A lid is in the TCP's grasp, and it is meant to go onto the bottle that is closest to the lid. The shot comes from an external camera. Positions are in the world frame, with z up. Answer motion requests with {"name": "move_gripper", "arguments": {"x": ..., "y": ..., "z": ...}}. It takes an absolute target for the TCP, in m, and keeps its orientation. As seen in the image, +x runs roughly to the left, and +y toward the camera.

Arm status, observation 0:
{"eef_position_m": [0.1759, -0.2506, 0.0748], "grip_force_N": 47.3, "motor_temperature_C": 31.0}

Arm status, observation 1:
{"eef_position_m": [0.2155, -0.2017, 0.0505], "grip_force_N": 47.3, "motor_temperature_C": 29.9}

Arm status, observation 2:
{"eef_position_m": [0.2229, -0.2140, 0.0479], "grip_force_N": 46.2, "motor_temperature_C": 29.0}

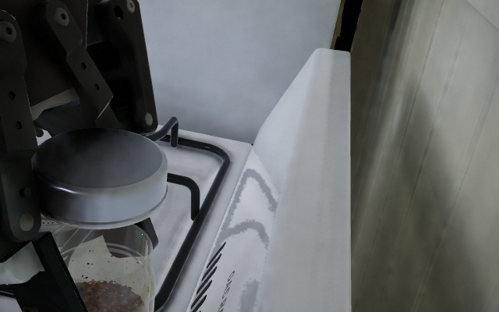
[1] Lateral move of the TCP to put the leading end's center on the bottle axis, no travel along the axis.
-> {"name": "move_gripper", "arguments": {"x": 0.2230, "y": -0.2140, "z": 0.0479}}
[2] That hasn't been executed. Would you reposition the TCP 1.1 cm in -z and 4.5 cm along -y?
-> {"name": "move_gripper", "arguments": {"x": 0.2229, "y": -0.2590, "z": 0.0369}}
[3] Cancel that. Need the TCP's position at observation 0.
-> [0.1759, -0.2506, 0.0748]
